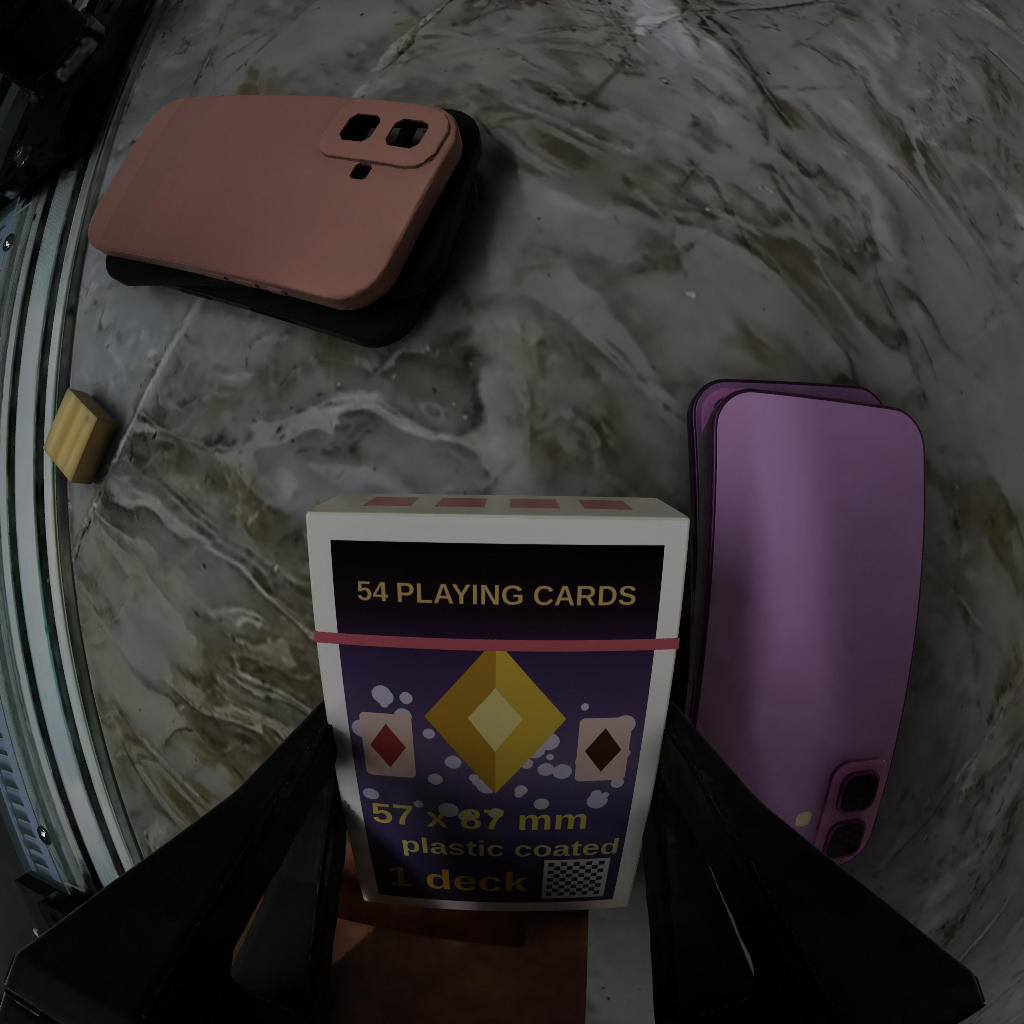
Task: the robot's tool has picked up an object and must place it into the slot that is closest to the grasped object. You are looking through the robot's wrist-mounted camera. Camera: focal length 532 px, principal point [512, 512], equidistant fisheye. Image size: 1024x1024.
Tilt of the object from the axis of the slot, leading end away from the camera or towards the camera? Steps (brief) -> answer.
Leading end at [496, 881]
50 mm back along its center line: [496, 714]
If it were straight, that would be at [488, 727]
The difference has a component of 13.5 px away from the camera
At about 3.31 px/mm, that's 13.5 / 3.31 = 4.1 mm
Its tail end leans asin(4.1 / 50) = 5° that way, so its leading end points towards the camera
Answer: Towards
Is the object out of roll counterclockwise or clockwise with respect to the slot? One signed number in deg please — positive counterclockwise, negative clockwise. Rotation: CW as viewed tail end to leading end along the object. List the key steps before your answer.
Across its leading end, its midline runs from [371, 873] to [621, 878]
Matched to the slot, that would run from [374, 863] to [623, 888]
So it's rolled about 6° counterclockwise
Answer: 6
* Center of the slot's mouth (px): [395, 889]
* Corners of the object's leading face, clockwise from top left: [379, 846], [615, 851], [628, 907], [363, 902]
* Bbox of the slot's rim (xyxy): [260, 831, 532, 947]
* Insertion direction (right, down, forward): [0.01, 0.96, 0.27]
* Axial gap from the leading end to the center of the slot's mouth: 5.5 mm
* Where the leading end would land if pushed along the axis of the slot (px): [496, 893]
